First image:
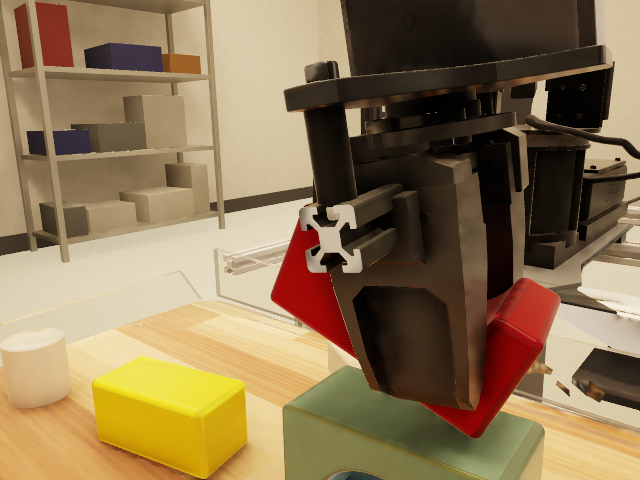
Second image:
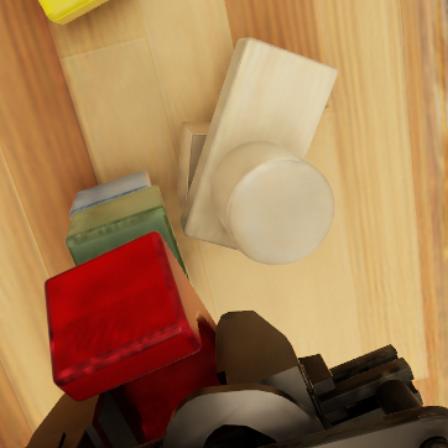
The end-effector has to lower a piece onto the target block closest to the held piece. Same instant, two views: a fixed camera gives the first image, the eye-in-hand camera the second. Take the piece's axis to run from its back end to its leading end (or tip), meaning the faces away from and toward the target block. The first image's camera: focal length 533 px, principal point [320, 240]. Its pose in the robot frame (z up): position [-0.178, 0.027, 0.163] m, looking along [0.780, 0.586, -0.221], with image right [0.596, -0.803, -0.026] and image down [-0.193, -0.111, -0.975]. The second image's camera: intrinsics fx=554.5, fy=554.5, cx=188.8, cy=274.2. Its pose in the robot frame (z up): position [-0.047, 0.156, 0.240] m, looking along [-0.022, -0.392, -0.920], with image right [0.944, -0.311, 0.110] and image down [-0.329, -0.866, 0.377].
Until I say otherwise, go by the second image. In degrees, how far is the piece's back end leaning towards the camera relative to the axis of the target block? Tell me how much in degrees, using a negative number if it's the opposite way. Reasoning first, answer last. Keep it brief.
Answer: If it were straight, the piece would be seen about 27° from end-on
It's seen about 52° from end-on
Its back end leans 52 - 27 = 25° away from the camera, so its leading end points towards the camera
=> -25

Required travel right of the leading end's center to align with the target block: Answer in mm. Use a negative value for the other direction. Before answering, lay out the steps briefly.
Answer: Leading end at [150, 319], target block at [149, 314]
Gap along the axis ≈ 17.2 mm
Pushed straight on, it lands at [147, 293]
Its miss has a component of 0.3 px left
Scale that way ≈ 3.36 px/mm
Offset = 0.3 / 3.36 = 0.1 mm
=> 0.1

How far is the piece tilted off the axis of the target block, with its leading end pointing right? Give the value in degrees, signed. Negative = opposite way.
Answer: -7

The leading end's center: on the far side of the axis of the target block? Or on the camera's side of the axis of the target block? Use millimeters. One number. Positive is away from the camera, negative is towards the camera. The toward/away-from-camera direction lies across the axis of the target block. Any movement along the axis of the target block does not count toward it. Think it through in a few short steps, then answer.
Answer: The second image: leading end at [150, 319], target block at [149, 314]
The first image: leading end at [387, 341], target block at [407, 412]
Let g be the gap along the axis, d the offset away from the second image's camera, and s the offset to the right in the second image
s ≈ -0.1 mm
In the second image it looks 1.3 mm out along the axis: 0.44 g + 0.9 d = 1.3
In the first image it looks 17.2 mm out along the axis: 0.86 g - 0.34 d + 0.38 s = 17.2
Solving: g = 17.3 mm, d = -7.0 mm
=> -7.0

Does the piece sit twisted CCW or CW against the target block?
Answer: It sits twisted 7° CCW.

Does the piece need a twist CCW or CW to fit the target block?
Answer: It needs a 7° twist CW.

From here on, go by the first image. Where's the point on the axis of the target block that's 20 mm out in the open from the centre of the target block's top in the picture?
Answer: [408, 340]

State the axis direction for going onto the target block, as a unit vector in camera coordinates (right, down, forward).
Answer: [0.03, 0.97, 0.22]

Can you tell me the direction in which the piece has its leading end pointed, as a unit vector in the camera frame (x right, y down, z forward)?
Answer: [-0.32, 0.83, 0.45]

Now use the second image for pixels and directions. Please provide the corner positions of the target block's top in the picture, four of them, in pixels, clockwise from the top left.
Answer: [62, 242], [164, 206], [225, 377], [137, 407]

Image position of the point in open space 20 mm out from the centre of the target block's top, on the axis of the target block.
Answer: [153, 347]

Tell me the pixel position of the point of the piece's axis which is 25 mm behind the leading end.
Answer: [170, 399]

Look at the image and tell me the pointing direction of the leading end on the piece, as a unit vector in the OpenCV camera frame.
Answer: [-0.24, -0.71, 0.66]

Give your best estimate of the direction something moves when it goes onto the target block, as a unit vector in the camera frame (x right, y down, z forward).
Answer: [-0.11, -0.38, 0.92]

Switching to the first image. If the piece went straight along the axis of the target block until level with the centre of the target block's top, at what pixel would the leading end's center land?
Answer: [387, 402]

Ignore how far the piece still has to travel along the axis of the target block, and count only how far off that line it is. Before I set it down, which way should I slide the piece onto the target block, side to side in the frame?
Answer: Right

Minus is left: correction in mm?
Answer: 5.2 mm
